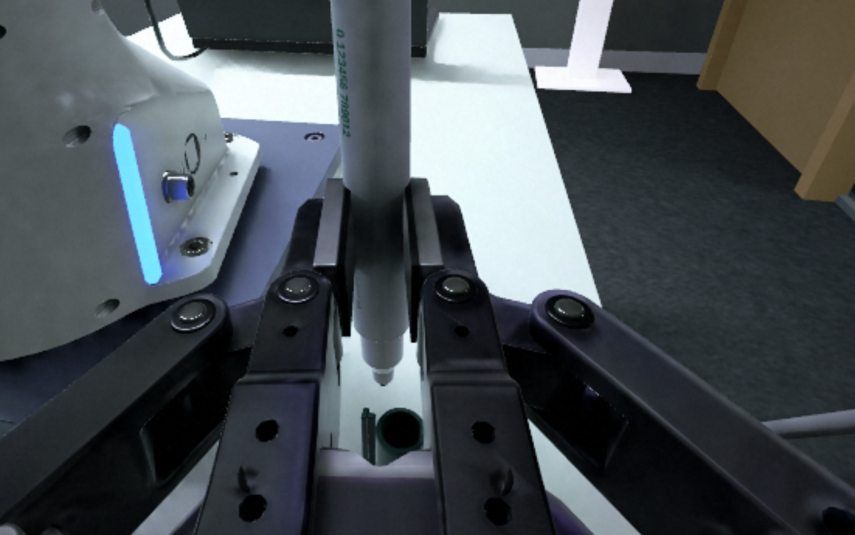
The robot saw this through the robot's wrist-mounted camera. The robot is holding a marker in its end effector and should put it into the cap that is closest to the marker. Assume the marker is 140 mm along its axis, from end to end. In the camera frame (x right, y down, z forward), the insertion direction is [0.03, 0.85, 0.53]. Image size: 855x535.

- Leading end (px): [383, 383]
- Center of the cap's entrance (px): [401, 429]
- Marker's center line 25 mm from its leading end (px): [381, 331]
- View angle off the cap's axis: 32°
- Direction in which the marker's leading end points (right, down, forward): [0.05, 0.85, 0.52]
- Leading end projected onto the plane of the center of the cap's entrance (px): [383, 413]
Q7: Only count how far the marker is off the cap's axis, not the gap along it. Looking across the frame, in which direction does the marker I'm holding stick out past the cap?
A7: To the left.
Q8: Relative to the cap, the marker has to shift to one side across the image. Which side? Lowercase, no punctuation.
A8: right
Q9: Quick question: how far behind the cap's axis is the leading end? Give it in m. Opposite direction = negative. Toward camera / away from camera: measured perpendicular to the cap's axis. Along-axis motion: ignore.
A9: 0.0060
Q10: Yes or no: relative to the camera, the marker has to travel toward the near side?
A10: Yes
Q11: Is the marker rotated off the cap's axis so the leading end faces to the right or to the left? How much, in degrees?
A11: 1° right
